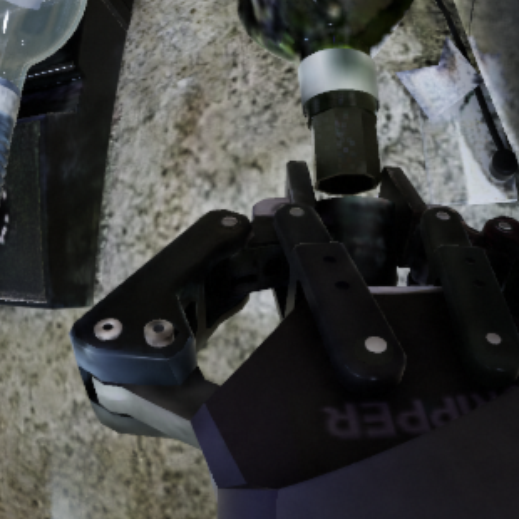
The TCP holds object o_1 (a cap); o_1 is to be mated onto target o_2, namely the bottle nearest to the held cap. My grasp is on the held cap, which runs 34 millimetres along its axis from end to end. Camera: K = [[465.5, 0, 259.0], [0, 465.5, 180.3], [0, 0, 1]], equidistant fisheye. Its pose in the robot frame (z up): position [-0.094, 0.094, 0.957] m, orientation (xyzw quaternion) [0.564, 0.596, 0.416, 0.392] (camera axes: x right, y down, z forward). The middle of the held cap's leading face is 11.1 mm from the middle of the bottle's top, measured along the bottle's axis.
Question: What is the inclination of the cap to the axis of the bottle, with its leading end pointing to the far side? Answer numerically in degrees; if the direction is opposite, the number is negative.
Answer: -2.6
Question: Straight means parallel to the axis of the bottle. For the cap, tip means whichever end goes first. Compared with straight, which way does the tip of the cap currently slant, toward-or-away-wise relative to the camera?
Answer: Toward the camera
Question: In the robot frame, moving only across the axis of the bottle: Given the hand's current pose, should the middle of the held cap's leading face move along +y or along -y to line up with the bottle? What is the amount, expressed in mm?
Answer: +y, 1 mm
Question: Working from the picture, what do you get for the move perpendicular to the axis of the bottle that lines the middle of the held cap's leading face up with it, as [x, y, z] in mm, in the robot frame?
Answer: [7.5, 1.3, 0.0]
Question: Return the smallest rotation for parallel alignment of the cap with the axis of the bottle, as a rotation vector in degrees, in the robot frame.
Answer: [-1, -3, 0]
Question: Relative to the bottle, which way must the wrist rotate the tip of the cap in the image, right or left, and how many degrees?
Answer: Left, 2.0 degrees
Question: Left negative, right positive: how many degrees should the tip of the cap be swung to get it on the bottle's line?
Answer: -2.0°
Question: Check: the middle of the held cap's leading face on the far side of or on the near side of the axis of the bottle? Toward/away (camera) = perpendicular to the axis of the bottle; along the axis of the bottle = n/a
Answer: Near side
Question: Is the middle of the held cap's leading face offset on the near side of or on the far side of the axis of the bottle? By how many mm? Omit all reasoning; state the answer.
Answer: Near side, 8 mm
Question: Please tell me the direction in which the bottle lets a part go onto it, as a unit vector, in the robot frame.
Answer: [0.00, 0.00, -1.00]
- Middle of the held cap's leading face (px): (350, 207)
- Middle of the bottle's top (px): (347, 184)
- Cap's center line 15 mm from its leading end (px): (351, 251)
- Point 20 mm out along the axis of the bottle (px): (350, 238)
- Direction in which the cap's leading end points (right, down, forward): [0.02, -0.95, 0.30]
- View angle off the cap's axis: 76.0°
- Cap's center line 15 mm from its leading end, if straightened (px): (353, 250)
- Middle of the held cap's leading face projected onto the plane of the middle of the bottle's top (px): (348, 177)
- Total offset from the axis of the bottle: 8 mm
